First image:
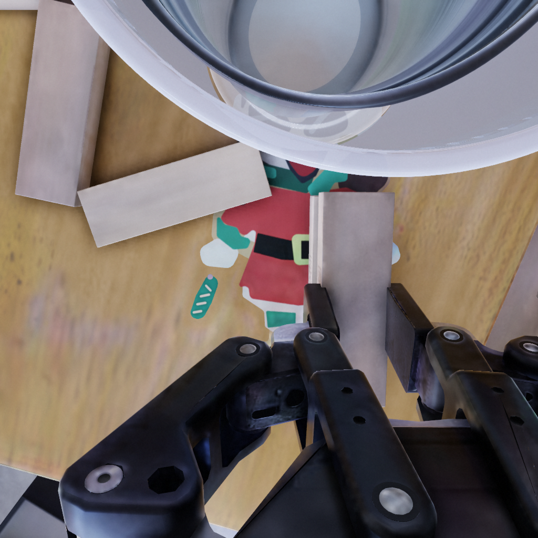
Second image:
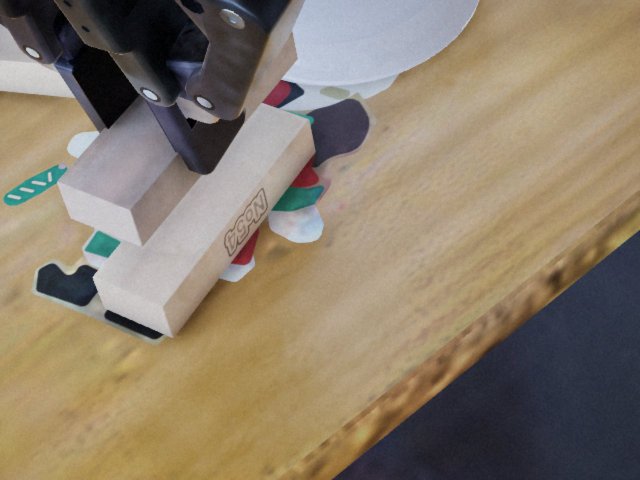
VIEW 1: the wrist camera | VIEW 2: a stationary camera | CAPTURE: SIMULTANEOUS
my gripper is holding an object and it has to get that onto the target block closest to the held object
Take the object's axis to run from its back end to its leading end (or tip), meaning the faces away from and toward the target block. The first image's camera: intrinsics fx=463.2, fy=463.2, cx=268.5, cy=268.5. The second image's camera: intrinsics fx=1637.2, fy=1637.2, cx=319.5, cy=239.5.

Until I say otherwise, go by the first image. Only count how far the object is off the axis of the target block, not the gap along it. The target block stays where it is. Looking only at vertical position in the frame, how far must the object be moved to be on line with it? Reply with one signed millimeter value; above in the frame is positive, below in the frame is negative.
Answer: -1.4 mm
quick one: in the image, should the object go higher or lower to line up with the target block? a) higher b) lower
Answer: b
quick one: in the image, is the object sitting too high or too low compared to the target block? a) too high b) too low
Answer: a
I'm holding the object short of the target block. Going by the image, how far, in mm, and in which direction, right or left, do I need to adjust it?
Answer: 0.9 mm, right
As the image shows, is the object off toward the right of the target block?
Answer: No
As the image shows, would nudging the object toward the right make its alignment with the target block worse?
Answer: No
